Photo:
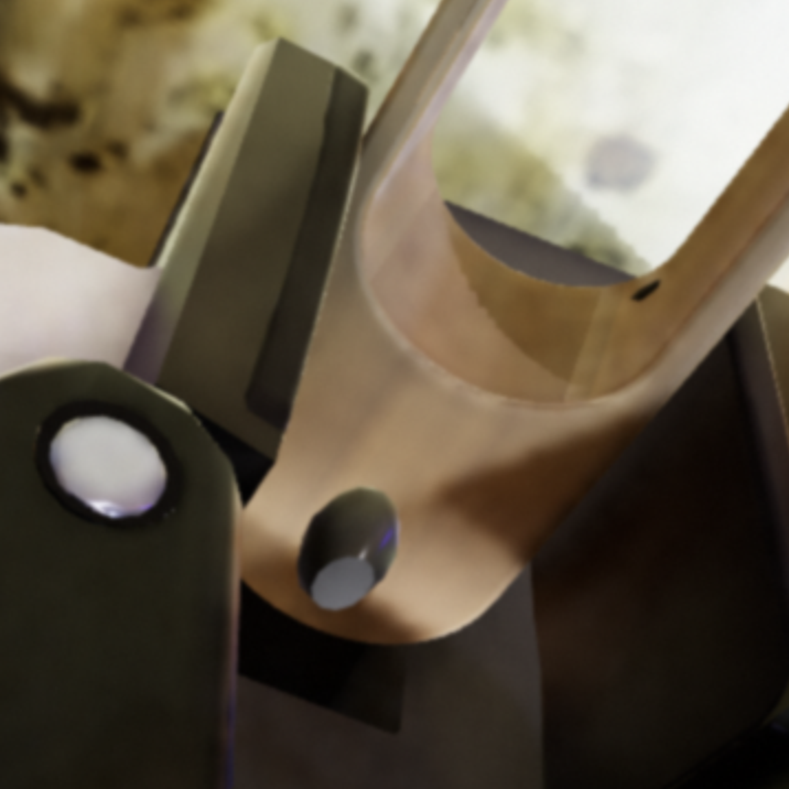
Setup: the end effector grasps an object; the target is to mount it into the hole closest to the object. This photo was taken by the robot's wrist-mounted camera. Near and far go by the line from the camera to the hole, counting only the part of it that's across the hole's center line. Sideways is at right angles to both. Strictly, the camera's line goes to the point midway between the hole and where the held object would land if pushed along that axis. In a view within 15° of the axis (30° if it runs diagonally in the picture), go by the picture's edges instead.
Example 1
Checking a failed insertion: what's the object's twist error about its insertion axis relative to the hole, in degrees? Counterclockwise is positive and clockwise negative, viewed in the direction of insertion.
-12.5°
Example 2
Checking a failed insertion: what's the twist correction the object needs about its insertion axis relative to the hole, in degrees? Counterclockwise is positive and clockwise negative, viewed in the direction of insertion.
12.5°
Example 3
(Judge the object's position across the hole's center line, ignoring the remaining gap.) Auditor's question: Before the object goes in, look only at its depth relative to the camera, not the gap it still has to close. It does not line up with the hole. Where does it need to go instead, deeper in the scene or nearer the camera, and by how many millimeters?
Nearer the camera, 2.8 mm
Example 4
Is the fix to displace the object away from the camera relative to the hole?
No
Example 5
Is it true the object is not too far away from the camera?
No
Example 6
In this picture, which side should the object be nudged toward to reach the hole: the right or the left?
It should be nudged toward the left.
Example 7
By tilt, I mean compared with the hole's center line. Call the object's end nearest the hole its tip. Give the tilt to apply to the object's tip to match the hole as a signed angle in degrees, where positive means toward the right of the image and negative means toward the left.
+4.3°
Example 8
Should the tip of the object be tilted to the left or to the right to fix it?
The tip should be tilted to the right.
